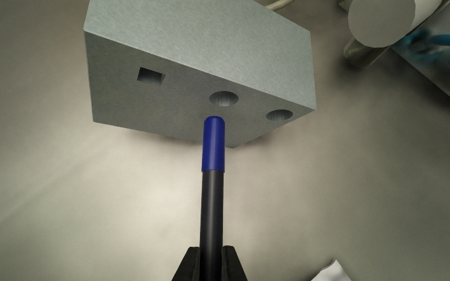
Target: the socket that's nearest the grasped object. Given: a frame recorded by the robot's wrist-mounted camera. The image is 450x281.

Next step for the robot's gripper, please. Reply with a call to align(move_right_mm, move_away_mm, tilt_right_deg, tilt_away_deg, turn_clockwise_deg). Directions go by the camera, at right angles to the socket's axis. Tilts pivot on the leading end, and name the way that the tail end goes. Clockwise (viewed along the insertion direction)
align(4.5, -5.2, -1, 0, 0)

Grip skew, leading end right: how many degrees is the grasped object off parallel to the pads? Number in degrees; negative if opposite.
-0.2
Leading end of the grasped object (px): [214, 119]
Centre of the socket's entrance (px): [223, 99]
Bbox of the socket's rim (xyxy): [209, 91, 238, 106]
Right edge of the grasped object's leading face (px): [224, 119]
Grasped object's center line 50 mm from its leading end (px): [211, 218]
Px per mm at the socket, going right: 2.0
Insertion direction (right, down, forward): [0.04, -0.97, 0.26]
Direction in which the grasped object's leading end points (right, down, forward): [0.03, -0.97, 0.26]
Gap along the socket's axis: 9 mm
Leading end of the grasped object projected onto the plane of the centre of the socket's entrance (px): [215, 103]
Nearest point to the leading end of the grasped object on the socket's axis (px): [223, 115]
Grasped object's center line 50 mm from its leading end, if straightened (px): [210, 218]
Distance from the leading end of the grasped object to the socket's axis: 7 mm
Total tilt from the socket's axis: 0.9°
